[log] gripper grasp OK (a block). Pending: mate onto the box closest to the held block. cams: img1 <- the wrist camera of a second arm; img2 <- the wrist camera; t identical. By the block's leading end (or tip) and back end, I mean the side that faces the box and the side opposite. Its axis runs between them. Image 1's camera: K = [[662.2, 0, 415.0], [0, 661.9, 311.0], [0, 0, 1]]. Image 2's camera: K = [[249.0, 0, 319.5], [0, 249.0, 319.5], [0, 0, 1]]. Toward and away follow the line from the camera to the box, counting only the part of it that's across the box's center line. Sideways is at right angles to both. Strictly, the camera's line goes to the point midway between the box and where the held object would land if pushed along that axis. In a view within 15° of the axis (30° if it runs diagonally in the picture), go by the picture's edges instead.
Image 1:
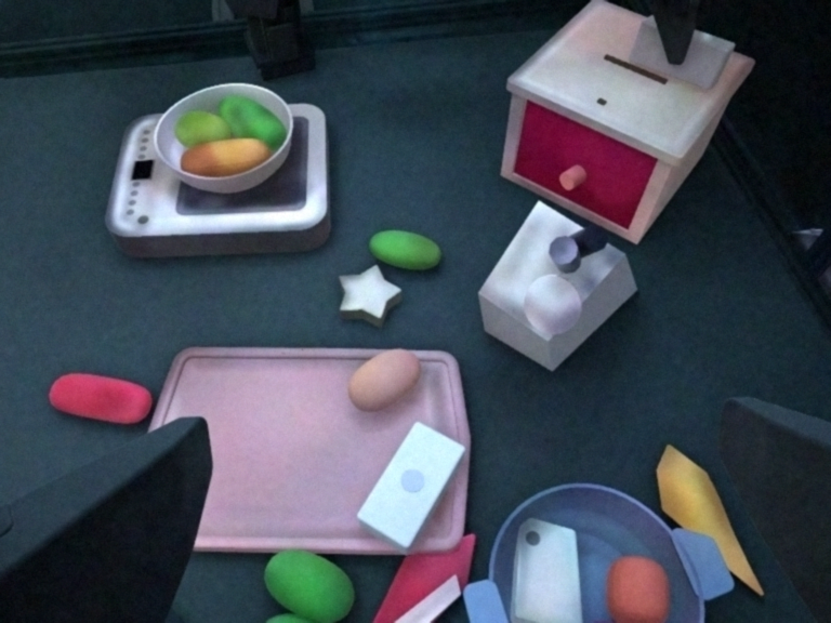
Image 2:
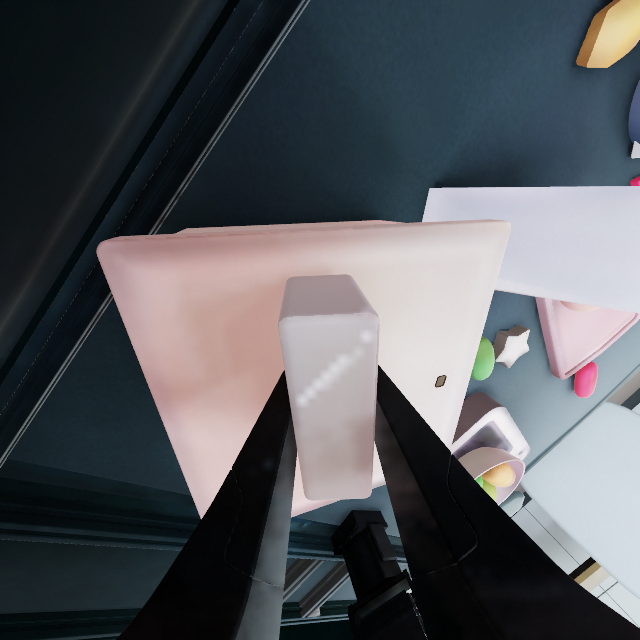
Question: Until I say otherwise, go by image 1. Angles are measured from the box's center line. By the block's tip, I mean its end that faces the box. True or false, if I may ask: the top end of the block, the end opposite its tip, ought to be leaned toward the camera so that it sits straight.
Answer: True
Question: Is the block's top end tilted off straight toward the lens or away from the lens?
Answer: Away from the lens, 15 degrees.
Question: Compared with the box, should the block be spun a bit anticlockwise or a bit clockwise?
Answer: clockwise
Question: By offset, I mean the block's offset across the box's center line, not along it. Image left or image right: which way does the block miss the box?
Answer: Image right
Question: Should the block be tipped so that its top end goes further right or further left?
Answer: left
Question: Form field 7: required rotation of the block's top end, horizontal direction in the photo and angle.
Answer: Left, 2°
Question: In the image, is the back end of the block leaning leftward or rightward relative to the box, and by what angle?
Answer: Rightward, 2°
